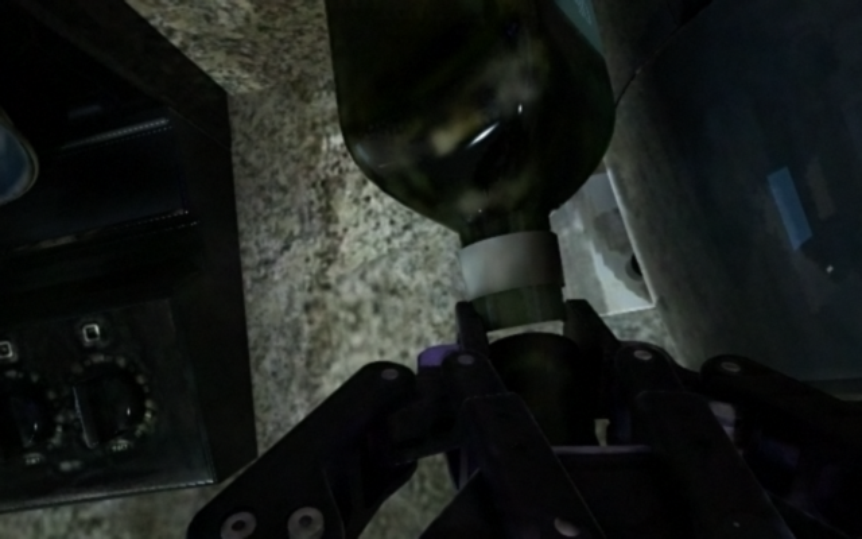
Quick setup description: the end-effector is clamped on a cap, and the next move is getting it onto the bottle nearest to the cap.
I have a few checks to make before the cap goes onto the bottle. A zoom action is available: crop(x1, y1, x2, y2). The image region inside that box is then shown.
crop(420, 310, 570, 460)
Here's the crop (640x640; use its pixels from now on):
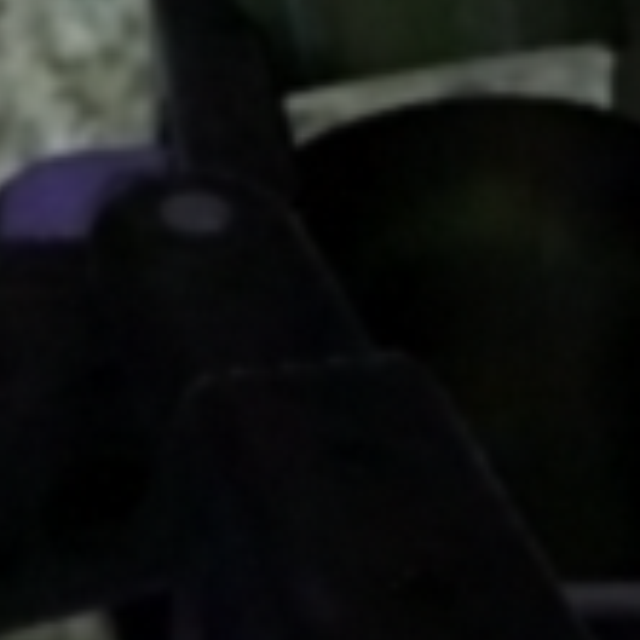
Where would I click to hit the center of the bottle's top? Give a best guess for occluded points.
(439, 78)
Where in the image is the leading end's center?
(461, 205)
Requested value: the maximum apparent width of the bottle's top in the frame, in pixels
388 px
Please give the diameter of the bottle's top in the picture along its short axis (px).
22 px
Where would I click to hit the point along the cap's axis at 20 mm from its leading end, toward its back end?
(502, 480)
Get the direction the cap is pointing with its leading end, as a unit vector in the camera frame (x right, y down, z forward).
[-0.02, -0.79, 0.61]
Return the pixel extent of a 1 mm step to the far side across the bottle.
0.8
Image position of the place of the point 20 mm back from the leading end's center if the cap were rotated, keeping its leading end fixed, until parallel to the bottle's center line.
(517, 496)
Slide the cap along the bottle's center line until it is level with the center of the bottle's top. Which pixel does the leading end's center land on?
(436, 78)
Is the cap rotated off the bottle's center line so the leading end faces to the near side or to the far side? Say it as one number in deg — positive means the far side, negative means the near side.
27
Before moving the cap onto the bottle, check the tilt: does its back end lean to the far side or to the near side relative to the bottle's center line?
near side
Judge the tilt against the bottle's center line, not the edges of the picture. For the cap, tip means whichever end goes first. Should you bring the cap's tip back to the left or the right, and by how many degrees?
The left, 2°
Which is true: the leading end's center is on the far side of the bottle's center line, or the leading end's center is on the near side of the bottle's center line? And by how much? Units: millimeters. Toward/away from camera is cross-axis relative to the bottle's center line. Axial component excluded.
Hard to tell from this view: somewhere between 12 mm to the near side and 19 mm to the far side. A closer look or another angle would help.
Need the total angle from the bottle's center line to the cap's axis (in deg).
27 deg
